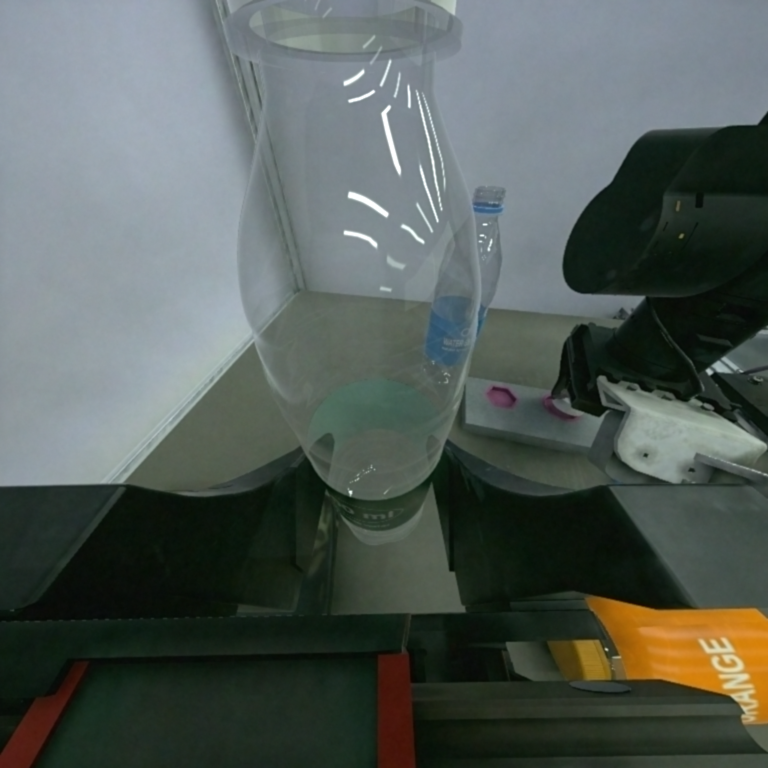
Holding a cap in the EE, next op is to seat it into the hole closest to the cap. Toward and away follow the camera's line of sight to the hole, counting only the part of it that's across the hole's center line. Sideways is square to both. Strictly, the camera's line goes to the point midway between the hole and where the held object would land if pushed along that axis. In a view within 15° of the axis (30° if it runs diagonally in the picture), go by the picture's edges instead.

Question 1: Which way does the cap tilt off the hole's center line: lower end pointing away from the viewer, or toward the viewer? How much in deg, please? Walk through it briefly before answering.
If it were straight, the cap would be seen about 52° from end-on
It's seen about 62° from end-on
Its rear end leans 62 - 52 = 10° away from the viewer, so its lower end points toward the viewer
=> 10° toward

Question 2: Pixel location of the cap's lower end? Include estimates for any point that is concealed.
[567, 406]

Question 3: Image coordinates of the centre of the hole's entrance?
[561, 406]

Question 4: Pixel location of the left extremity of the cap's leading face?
[553, 398]

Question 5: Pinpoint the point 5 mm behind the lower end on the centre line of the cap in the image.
[569, 403]

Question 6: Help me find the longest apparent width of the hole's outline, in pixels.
36

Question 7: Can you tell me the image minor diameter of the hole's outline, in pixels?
19

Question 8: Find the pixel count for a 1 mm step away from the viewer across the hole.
0.5

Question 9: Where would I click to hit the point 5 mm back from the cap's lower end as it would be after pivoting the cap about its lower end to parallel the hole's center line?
[569, 403]

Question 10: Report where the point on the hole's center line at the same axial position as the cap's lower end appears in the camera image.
[564, 403]

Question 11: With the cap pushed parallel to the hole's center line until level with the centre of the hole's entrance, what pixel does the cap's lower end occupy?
[564, 409]
